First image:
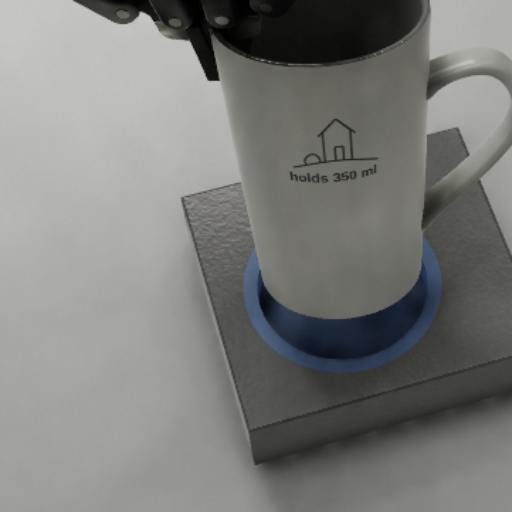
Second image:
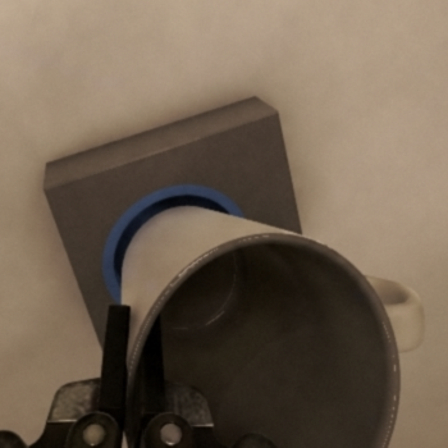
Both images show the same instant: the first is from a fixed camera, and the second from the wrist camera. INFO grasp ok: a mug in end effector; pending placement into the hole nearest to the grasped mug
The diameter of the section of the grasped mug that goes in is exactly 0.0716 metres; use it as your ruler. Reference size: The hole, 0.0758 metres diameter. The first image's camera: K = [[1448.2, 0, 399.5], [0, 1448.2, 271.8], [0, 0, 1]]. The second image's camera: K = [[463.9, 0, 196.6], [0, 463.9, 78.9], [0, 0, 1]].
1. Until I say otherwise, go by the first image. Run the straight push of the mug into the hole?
Not yet. Swing the mug's rear end 20° toward the viewer, pivoting on its leading end. Then guide it straight in.
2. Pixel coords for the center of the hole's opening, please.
(342, 283)
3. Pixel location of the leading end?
(341, 266)
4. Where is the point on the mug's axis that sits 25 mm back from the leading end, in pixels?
(337, 221)
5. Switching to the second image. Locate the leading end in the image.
(185, 270)
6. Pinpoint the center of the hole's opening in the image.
(179, 255)
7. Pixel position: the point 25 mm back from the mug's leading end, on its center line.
(194, 283)
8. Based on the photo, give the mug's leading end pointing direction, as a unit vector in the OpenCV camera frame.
[-0.22, 0.14, 0.97]
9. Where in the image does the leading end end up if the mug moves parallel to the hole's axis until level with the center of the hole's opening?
(179, 255)
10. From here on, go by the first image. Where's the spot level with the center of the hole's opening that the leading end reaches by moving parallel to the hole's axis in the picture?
(342, 283)
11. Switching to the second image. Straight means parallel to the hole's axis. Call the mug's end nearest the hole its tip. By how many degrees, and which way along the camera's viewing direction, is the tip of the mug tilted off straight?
20° away from the camera
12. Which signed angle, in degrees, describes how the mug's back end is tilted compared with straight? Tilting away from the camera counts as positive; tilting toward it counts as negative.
-20°
